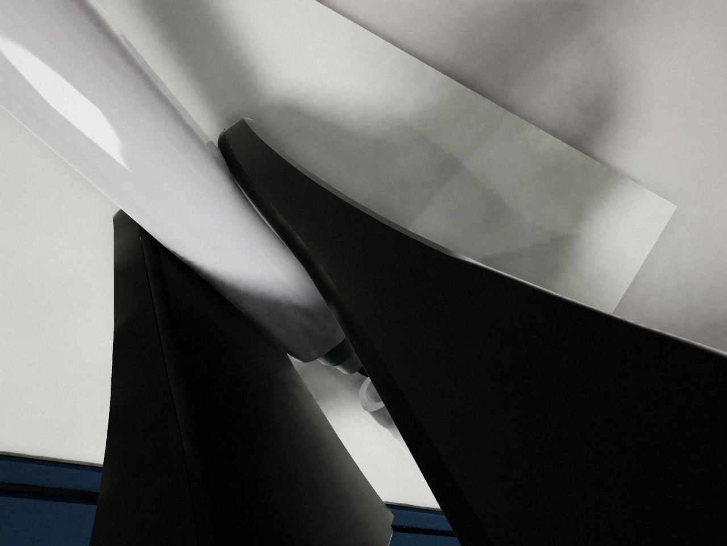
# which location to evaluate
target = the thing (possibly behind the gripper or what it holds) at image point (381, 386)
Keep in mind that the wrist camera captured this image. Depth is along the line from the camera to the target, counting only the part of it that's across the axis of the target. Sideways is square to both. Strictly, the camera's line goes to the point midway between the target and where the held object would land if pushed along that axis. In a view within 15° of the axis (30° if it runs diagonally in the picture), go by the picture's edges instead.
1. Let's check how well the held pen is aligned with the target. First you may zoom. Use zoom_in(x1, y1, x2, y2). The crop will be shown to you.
zoom_in(320, 280, 560, 520)
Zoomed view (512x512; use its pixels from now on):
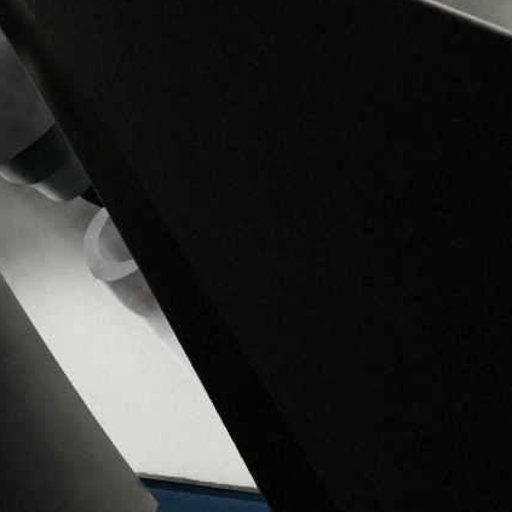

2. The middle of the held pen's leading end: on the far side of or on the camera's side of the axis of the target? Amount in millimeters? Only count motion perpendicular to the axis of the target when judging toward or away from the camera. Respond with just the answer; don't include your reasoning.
camera's side, 12.0 mm

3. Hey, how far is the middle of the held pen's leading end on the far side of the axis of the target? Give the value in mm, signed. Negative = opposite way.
-12.0

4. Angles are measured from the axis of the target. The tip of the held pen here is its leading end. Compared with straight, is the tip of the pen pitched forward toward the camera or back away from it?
The tip is pitched back away from the camera.

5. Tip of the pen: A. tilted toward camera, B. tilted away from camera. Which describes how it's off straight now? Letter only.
B

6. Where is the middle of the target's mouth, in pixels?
[131, 227]

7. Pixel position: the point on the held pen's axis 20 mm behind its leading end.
[10, 111]

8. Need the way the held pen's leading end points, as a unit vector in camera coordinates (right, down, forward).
[0.48, 0.66, 0.57]

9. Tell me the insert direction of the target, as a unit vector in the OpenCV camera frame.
[0.55, 0.76, 0.35]

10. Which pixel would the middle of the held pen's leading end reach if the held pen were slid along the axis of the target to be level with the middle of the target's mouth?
[163, 278]

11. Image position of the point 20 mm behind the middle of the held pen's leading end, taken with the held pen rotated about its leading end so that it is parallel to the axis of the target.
[3, 85]
